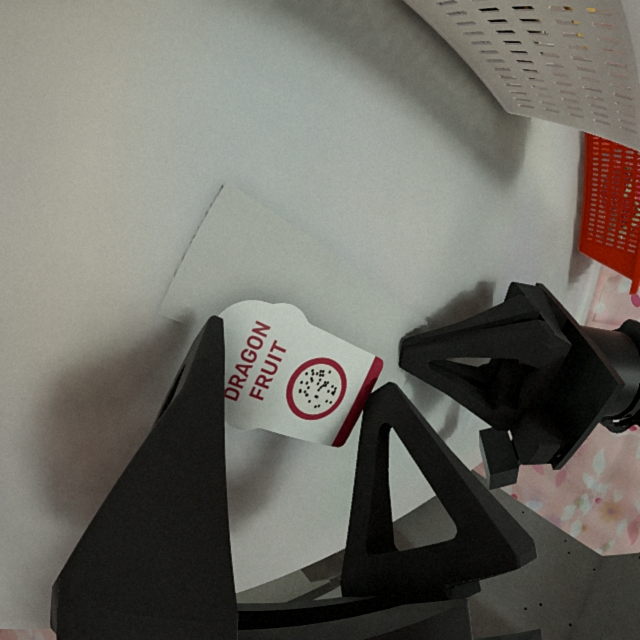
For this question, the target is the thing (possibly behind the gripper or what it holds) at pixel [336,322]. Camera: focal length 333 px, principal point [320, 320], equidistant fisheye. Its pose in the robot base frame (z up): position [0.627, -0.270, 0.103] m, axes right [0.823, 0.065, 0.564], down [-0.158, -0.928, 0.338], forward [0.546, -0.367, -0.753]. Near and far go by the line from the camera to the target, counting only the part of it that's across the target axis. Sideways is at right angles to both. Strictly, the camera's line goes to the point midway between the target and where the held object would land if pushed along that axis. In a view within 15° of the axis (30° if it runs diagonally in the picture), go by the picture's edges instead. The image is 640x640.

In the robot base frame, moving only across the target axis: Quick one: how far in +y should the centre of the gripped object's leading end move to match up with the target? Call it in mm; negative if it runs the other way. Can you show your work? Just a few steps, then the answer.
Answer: Move down in the image ≈ -27.0 mm, along [-0.65, -0.76, 0.00]
Move away from the camera ≈ 19.7 mm, along [0.76, -0.65, 0.00]
y: -27.0 × -0.76 + 19.7 × -0.65 = 7.7 mm
Final answer: 7.7
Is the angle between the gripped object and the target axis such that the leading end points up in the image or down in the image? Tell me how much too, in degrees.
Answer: 3° down
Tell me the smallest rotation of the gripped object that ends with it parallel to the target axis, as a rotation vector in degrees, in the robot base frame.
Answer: [12, 10, 0]
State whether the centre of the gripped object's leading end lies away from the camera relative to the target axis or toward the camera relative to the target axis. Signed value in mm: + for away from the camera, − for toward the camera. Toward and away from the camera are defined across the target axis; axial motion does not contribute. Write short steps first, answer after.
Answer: Leading end at [292, 379], target at [336, 322]
Gap along the axis ≈ 20.0 mm
Pushed straight on, it lands at [266, 354]
Its miss has a component of 37.7 px toward the camera
Scale that way ≈ 1.91 px/mm
Offset = 37.7 / 1.91 = 19.7 mm
Final answer: -19.7
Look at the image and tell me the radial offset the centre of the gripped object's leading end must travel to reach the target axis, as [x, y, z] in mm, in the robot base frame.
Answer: [32.5, 7.9, 0.0]
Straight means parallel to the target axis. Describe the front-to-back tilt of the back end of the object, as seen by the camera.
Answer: Leaning toward the camera
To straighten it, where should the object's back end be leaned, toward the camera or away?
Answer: It should be leaned away from the camera.
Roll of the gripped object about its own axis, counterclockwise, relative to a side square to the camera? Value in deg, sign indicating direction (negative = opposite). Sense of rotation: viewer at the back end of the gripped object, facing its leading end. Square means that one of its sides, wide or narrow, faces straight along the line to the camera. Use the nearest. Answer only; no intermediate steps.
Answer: 19
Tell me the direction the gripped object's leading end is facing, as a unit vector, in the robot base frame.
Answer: [0.17, -0.21, -0.96]
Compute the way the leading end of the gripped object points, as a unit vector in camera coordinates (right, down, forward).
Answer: [-0.42, -0.16, 0.89]
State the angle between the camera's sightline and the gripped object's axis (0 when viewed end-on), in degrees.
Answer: 28
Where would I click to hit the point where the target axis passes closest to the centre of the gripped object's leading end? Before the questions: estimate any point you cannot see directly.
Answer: [368, 340]
